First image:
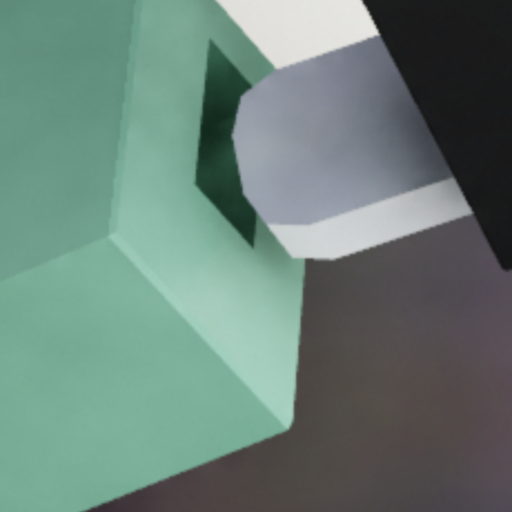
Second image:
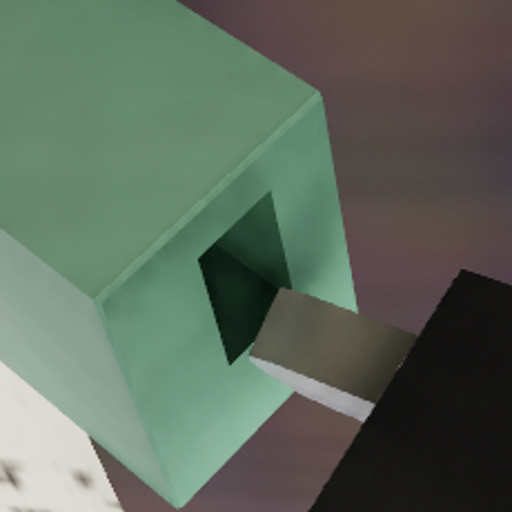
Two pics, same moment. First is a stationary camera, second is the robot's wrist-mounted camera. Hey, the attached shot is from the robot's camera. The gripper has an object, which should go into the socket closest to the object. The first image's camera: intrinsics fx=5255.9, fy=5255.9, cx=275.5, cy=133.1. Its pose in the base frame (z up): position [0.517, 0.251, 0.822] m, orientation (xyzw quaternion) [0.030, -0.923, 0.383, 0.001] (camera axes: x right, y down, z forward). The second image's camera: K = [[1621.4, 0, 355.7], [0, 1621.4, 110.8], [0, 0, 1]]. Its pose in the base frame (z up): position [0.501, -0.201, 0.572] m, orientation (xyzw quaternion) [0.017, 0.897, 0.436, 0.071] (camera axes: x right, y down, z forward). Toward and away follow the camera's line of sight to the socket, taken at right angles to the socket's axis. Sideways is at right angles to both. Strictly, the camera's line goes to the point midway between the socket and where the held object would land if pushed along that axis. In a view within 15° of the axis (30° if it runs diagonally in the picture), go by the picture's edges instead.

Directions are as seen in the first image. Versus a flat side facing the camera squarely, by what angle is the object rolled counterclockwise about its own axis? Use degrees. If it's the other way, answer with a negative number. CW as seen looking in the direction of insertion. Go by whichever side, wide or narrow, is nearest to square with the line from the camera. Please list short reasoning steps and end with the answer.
Across its leading end, its midline runs from [238, 118] to [263, 246]
Square to the camera, that would run from [227, 110] to [275, 253]
So it's rolled about 31° clockwise
Answer: -31
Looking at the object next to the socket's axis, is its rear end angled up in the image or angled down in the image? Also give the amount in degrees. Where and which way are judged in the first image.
4° down
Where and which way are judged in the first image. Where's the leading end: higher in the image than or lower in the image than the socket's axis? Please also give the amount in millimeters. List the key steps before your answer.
Leading end at [251, 181], socket at [231, 142]
Gap along the axis ≈ 2.8 mm
Pushed straight in, it lands at [224, 193]
Its miss has a component of 44.0 px down in the image
Scale that way ≈ 11.41 px/mm
Offset = 44.0 / 11.41 = 3.9 mm
Answer: 3.9 mm lower
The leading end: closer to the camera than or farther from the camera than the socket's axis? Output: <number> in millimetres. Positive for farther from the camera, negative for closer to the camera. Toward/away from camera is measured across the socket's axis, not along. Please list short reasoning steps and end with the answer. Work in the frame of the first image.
The first image: leading end at [251, 181], socket at [231, 142]
The second image: leading end at [278, 337], socket at [249, 281]
Let g be the gap along the axis, d the offset away from the first image's camera, and s the offset downward in the first image
s ≈ 3.9 mm
In the first image it looks 0.2 mm out along the axis: 0.9 g + 0.43 d = 0.2
In the second image it looks 2.7 mm across the axis (down is positive): -0.86 d - 0.51 s = 2.7
Solving: g = 2.8 mm, d = -5.5 mm
Answer: -5.5
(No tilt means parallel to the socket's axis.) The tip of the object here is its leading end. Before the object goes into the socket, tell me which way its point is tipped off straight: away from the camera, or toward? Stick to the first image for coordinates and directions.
Toward
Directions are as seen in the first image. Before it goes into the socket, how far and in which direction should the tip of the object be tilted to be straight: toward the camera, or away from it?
13° away from the camera
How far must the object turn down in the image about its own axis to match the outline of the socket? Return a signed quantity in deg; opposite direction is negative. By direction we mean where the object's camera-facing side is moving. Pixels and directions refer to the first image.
-19
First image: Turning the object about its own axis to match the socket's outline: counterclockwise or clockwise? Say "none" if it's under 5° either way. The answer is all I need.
Clockwise
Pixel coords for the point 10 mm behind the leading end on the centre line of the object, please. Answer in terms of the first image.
[358, 146]
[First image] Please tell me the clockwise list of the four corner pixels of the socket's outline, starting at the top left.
[209, 37], [266, 102], [253, 249], [194, 184]
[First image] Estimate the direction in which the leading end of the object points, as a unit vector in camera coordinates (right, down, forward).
[-0.93, 0.31, 0.21]
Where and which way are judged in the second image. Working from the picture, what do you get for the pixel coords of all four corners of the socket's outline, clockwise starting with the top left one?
[197, 258], [270, 189], [294, 300], [229, 366]
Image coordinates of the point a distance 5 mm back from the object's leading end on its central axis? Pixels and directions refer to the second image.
[322, 354]
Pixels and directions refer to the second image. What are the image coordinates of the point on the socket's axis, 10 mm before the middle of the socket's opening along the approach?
[330, 339]
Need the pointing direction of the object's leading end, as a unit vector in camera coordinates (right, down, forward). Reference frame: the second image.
[-0.85, -0.26, 0.46]
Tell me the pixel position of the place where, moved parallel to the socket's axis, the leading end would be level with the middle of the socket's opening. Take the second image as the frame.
[256, 321]
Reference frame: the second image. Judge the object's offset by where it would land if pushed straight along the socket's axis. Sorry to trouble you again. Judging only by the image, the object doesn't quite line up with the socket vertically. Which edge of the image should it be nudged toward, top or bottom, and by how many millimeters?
Top, 2.6 mm
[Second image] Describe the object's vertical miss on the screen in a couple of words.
Too far down
